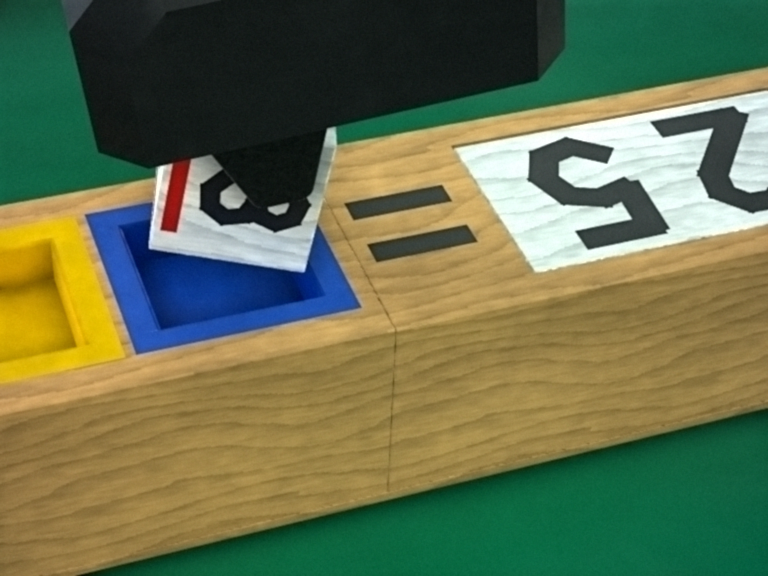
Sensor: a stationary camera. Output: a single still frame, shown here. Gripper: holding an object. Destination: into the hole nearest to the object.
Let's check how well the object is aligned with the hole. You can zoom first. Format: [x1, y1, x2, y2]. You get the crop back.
[20, 70, 400, 450]
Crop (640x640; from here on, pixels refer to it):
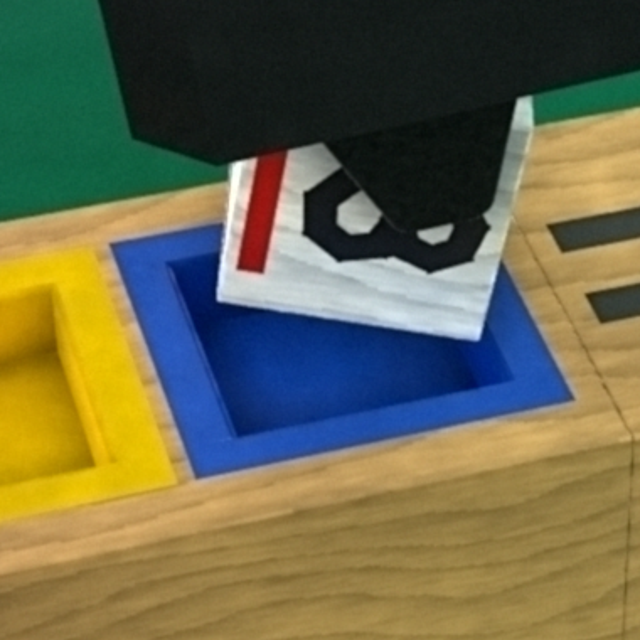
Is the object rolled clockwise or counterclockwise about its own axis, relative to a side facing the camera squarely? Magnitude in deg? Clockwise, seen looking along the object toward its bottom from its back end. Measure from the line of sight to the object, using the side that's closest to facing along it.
Counterclockwise, 6 deg
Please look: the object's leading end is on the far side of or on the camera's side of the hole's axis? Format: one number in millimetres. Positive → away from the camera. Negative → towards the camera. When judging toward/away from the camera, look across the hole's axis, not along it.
7
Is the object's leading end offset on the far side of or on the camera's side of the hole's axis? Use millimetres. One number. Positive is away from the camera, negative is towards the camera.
7
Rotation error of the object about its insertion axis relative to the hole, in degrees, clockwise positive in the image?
+18
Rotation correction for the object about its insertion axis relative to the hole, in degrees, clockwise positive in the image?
-18
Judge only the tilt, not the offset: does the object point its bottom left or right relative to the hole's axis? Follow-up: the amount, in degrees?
Left, 11 deg
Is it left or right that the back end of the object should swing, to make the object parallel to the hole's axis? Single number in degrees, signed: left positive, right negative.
11
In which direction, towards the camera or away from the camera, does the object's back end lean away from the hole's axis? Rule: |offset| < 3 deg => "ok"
ok
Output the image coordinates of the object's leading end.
[351, 244]
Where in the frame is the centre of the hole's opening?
[335, 319]
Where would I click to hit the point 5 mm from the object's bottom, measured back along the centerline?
[359, 210]
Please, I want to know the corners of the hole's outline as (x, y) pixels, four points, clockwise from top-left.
[167, 263], [427, 214], [511, 378], [235, 435]
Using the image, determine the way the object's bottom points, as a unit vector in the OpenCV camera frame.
[-0.23, 0.76, 0.60]
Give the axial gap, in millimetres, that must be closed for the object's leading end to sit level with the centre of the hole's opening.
6 mm
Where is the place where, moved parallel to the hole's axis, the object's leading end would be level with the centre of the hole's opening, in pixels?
[352, 282]
